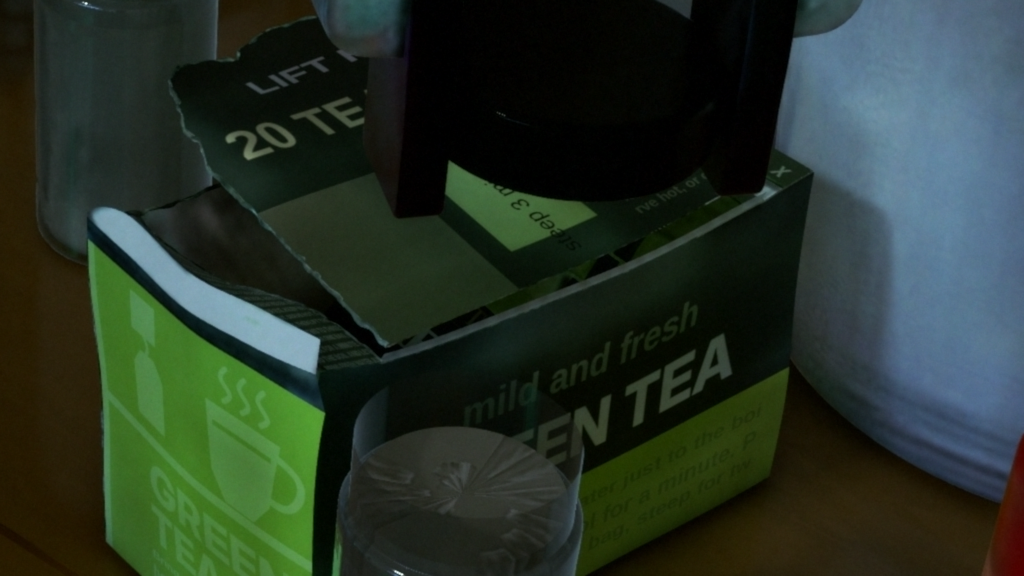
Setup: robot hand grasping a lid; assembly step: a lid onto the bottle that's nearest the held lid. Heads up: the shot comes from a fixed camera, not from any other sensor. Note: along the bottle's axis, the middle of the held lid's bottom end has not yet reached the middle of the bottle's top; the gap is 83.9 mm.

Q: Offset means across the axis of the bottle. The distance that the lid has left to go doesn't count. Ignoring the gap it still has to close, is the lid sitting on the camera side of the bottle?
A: Yes
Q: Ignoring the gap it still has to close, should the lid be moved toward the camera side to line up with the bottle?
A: No
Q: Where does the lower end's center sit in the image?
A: (564, 119)
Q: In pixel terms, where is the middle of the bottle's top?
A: (463, 494)
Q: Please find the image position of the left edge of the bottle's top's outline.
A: (356, 480)
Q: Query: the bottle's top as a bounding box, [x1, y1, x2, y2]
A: [356, 426, 568, 567]
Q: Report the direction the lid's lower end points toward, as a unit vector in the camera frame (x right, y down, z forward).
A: [-0.10, 0.81, 0.58]
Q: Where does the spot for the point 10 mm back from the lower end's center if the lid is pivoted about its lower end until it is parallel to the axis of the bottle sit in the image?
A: (572, 62)
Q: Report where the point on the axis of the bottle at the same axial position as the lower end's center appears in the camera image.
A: (511, 81)
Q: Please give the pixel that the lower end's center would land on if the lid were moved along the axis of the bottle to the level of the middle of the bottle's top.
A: (509, 535)
